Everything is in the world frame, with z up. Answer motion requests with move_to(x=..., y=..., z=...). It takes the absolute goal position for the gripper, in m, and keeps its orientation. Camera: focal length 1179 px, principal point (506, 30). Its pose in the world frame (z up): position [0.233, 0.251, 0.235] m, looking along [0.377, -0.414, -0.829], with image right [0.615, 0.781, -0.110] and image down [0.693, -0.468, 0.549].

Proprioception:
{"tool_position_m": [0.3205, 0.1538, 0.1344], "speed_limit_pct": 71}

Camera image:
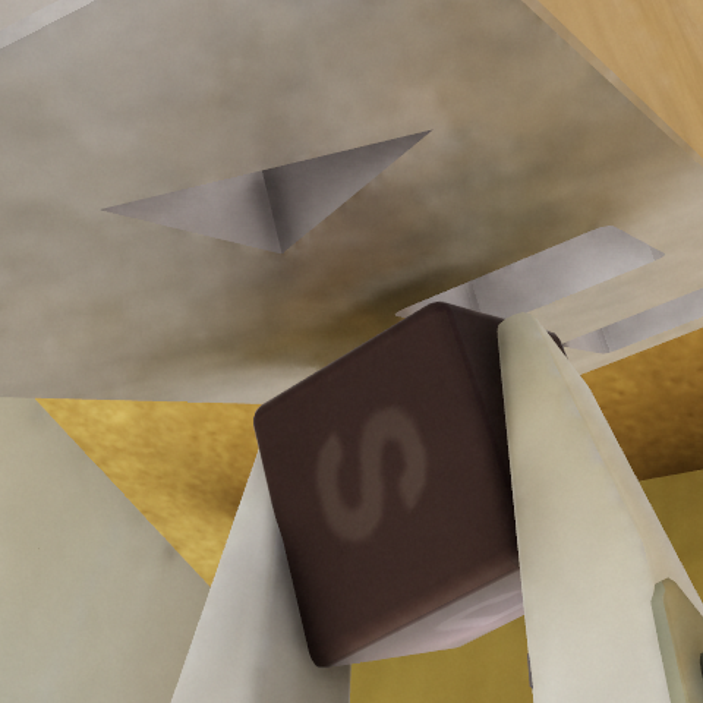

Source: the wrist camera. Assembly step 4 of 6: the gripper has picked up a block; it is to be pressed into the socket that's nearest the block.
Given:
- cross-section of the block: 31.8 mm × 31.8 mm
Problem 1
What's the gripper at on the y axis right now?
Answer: 0.1538
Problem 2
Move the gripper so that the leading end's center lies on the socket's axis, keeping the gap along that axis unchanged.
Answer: move_to(x=0.3339, y=0.1667, z=0.1236)
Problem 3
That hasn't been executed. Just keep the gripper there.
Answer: move_to(x=0.3205, y=0.1538, z=0.1344)
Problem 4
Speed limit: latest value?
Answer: 71%
